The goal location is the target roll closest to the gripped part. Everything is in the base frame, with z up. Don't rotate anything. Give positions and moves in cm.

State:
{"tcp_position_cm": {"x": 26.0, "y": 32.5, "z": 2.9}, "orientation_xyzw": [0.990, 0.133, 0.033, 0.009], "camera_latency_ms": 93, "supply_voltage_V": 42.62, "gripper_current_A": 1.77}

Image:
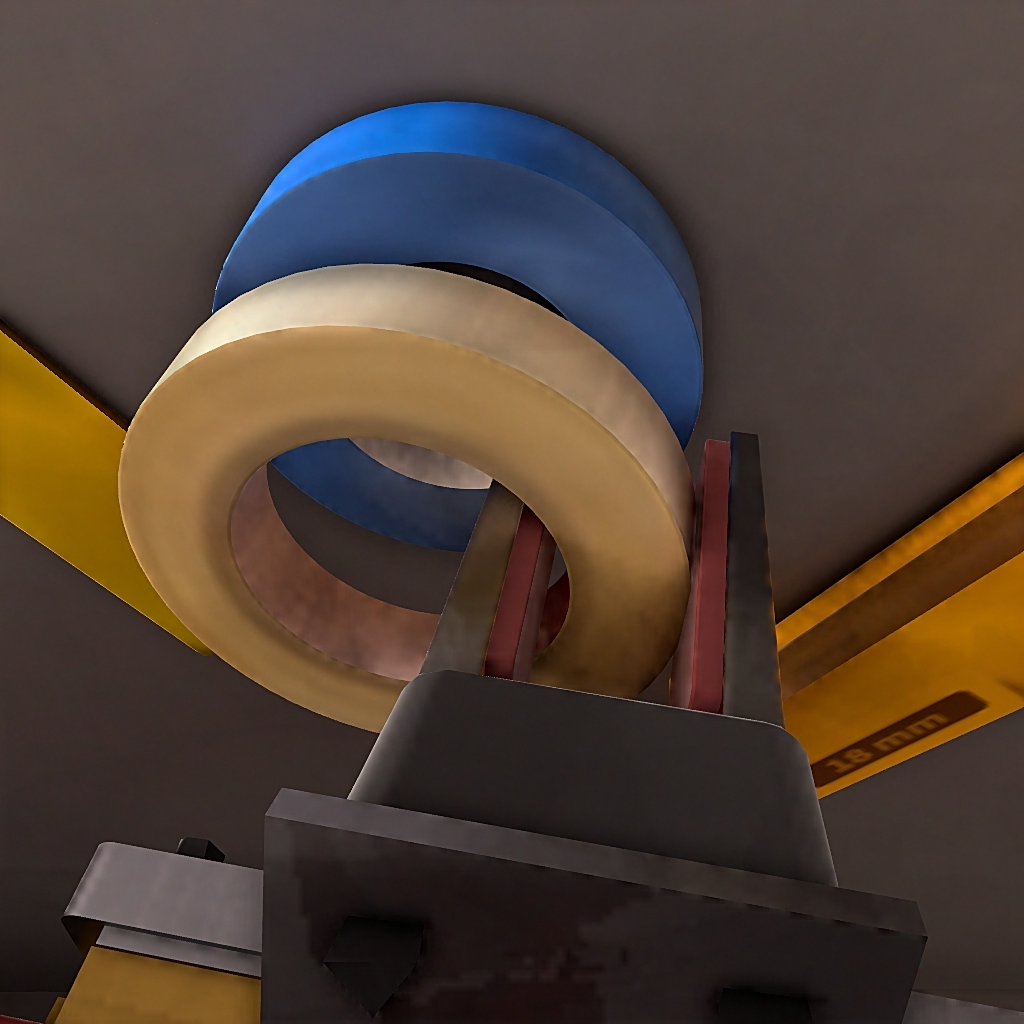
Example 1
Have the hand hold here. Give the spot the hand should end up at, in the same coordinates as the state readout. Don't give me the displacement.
{"x": 26.0, "y": 32.5, "z": 2.9}
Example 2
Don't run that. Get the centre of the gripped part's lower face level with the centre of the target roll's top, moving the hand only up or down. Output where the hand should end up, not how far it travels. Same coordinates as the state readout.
{"x": 26.0, "y": 32.5, "z": 0.9}
